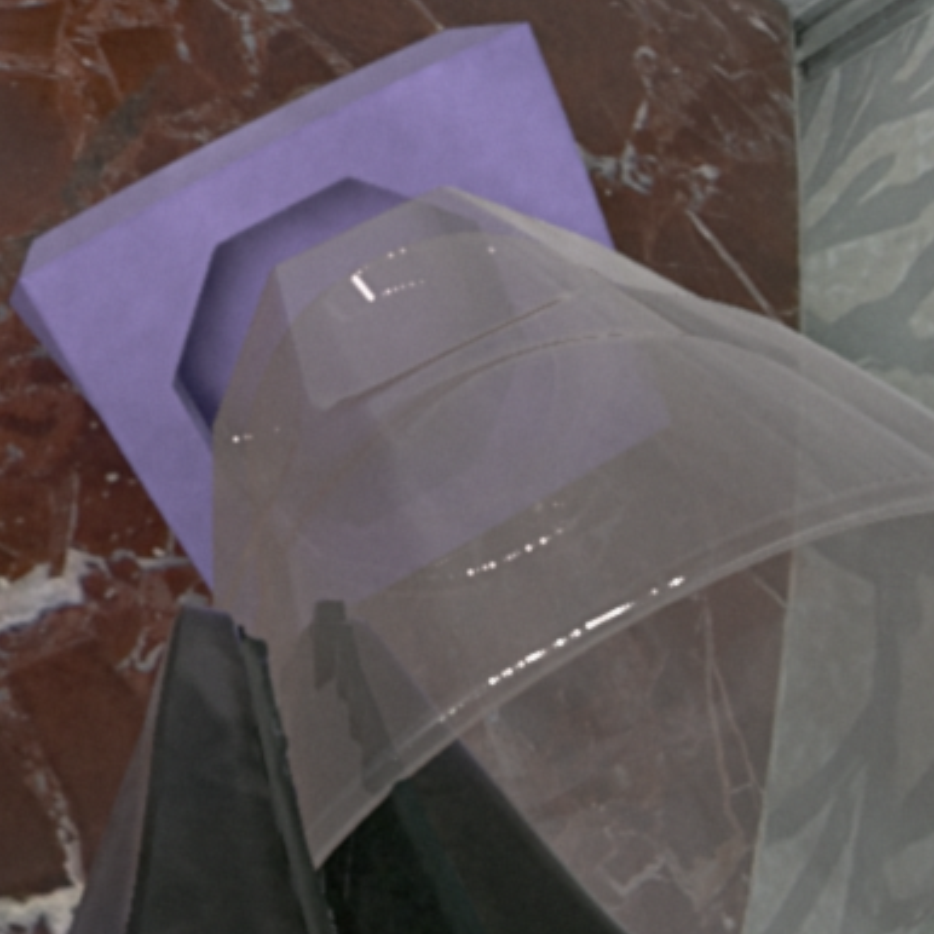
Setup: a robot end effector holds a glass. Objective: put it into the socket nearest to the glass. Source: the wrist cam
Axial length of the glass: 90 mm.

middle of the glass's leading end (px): (433, 397)
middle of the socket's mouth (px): (356, 361)
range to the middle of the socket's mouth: 20.1 cm
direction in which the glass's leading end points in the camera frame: [-0.23, -0.51, 0.83]
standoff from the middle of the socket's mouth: 54.9 mm
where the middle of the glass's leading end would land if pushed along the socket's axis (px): (343, 312)
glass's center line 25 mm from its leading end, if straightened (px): (498, 459)
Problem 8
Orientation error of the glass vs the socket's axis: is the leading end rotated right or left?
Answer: right
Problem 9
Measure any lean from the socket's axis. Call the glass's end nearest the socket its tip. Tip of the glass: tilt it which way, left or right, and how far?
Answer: 2° to the left
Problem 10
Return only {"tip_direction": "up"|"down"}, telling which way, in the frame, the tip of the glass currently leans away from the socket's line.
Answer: {"tip_direction": "up"}
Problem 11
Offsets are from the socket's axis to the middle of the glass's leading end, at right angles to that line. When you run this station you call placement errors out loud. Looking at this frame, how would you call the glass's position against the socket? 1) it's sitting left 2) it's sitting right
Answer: 1
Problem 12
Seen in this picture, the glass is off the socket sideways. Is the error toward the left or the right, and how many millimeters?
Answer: Toward the left, 2.6 mm
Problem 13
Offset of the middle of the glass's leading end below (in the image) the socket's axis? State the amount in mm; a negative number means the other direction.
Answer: -10.5
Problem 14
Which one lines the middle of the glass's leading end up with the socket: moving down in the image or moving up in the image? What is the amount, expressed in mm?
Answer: 10.5 mm down
